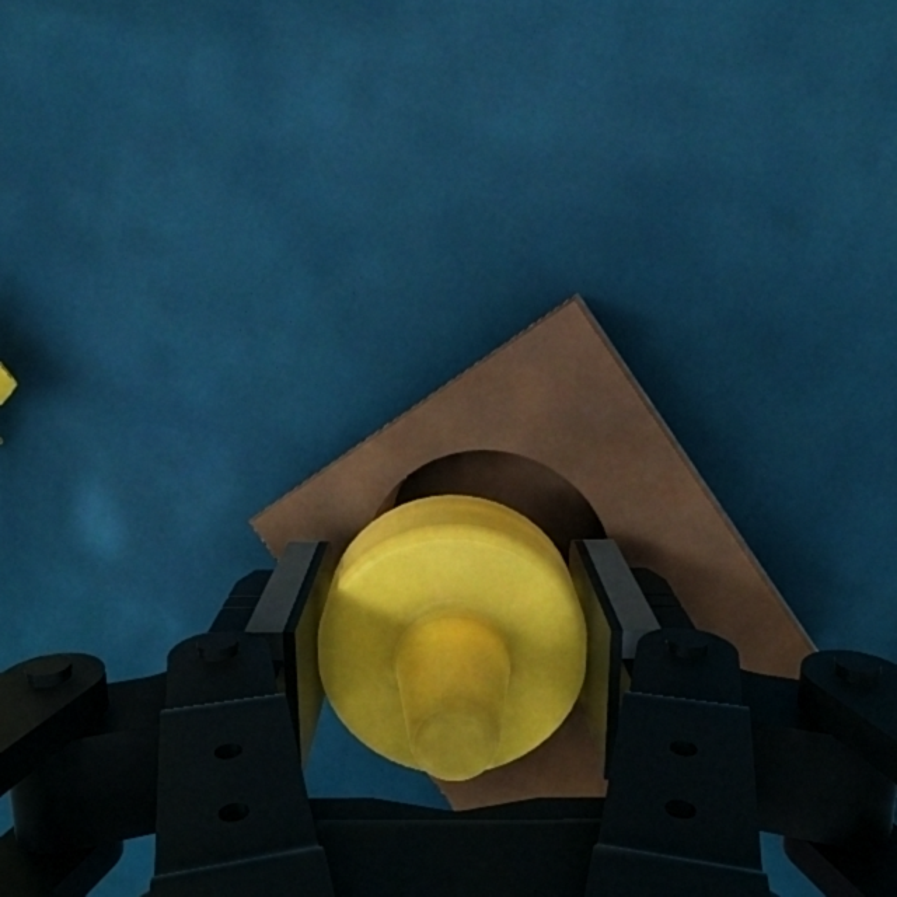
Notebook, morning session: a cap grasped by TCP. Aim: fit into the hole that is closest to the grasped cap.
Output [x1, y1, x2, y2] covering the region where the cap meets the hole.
[250, 330, 710, 790]
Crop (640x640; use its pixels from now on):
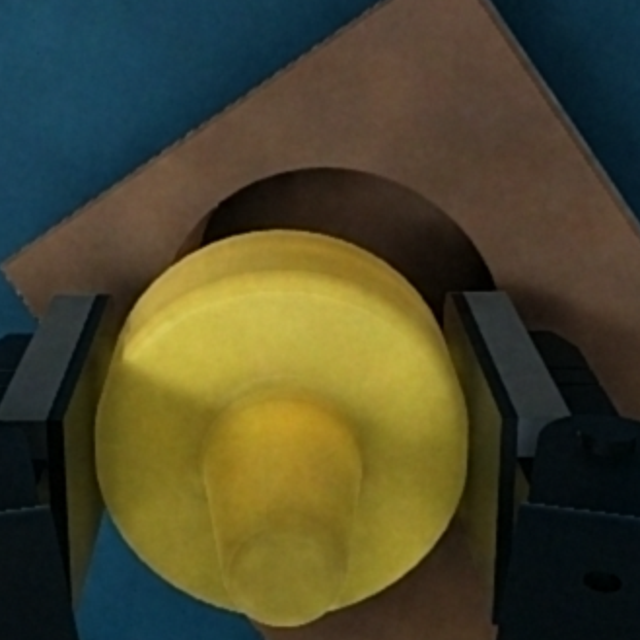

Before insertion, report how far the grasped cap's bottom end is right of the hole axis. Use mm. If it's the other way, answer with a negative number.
-3.1

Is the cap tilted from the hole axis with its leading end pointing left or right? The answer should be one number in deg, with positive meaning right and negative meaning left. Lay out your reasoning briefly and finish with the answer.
Leading end at (280, 392)
30 mm back along its center line: (283, 522)
If it were straight, that would be at (237, 499)
The difference has a component of 51.1 px right
At about 10.32 px/mm, that's 51.1 / 10.32 = 5.0 mm
Its rear end leans asin(5.0 / 30) = 10° that way, so its leading end points left
Answer: -10

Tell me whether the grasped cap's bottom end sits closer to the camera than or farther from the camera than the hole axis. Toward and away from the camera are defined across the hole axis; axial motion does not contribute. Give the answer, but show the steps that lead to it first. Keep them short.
Leading end at (280, 392), hole at (328, 339)
Gap along the axis ≈ 12.1 mm
Pushed straight in, it lands at (294, 360)
Its miss has a component of 31.7 px farther from the camera
Scale that way ≈ 7.41 px/mm
Offset = 31.7 / 7.41 = 4.3 mm
Answer: farther

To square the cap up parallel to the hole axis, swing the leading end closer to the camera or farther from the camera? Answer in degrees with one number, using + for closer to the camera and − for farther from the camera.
-1

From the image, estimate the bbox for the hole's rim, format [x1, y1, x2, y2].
[157, 168, 504, 503]

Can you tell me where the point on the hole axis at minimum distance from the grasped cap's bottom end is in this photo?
(317, 370)

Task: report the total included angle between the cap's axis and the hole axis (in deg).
10°
